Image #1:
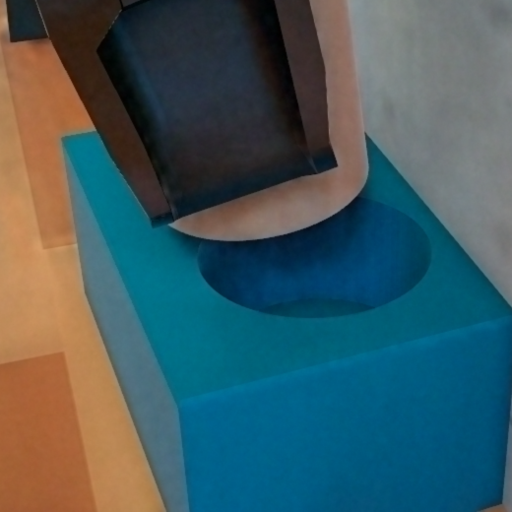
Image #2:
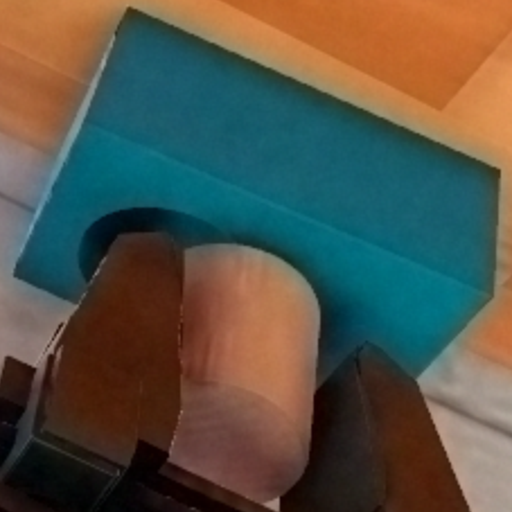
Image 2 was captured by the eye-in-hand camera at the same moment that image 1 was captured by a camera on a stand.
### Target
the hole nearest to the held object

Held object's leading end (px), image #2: [230, 308]
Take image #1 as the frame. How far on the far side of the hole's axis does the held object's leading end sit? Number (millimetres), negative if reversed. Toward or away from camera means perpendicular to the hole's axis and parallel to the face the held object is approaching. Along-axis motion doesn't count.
9.7
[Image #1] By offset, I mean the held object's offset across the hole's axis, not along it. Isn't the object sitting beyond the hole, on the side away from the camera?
Yes
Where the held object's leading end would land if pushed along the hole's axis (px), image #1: [262, 213]
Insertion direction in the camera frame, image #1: [0.02, 0.86, 0.51]
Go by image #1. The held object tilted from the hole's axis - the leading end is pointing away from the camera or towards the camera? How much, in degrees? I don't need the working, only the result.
1° away
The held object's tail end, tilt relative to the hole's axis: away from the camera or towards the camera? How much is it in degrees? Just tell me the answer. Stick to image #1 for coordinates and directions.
1° towards
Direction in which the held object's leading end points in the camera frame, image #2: [0.14, -0.62, 0.77]
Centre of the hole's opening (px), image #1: [314, 249]
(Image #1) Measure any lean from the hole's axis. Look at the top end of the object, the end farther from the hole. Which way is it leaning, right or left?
Left
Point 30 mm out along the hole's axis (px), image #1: [308, 24]
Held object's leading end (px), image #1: [260, 183]
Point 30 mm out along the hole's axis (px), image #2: [122, 421]
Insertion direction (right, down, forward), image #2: [0.20, -0.69, 0.70]
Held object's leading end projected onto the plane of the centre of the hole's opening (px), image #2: [235, 287]
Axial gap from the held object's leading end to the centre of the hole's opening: 4.6 mm
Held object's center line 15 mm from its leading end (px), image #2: [219, 377]
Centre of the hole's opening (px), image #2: [165, 271]
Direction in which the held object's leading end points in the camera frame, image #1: [0.13, 0.84, 0.52]
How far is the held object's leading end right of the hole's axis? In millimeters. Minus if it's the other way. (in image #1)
-6.5
